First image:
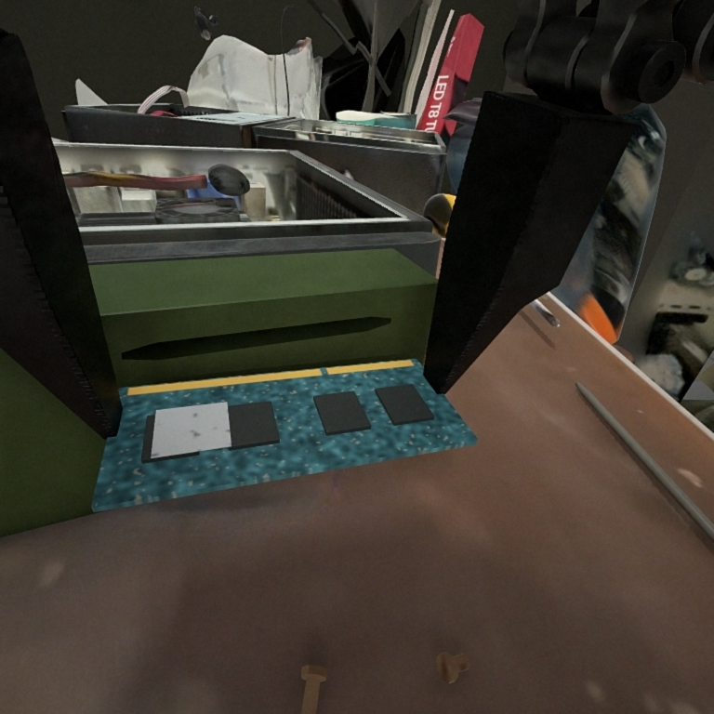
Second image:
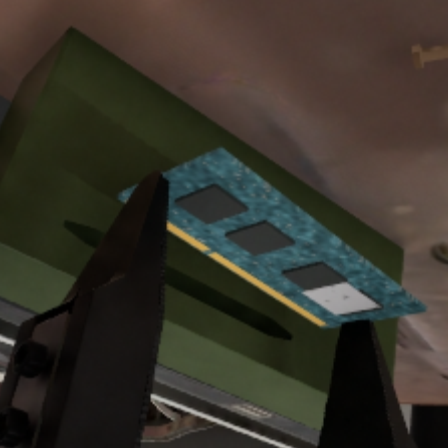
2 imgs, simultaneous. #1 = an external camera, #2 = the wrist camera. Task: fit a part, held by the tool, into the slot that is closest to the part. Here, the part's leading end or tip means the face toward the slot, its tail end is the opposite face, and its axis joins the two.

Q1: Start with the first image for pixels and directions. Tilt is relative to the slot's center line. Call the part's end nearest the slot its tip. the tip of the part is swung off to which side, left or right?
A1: right
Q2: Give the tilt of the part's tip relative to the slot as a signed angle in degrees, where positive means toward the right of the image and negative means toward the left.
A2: +6°
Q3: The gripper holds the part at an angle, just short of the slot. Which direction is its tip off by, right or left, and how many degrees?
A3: Right, 6 degrees
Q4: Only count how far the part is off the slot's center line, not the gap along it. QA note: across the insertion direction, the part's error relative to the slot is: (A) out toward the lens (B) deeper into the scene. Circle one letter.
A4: B
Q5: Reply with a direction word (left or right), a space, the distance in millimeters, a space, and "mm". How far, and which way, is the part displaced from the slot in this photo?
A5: left 2 mm
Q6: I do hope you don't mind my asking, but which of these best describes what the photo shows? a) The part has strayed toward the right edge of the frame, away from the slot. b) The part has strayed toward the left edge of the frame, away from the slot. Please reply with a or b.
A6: b
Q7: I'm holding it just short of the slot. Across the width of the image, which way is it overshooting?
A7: To the left.
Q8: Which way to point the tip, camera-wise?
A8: Toward the camera.
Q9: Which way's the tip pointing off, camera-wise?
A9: Away from the camera.
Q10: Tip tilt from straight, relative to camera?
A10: 2° away from the camera.
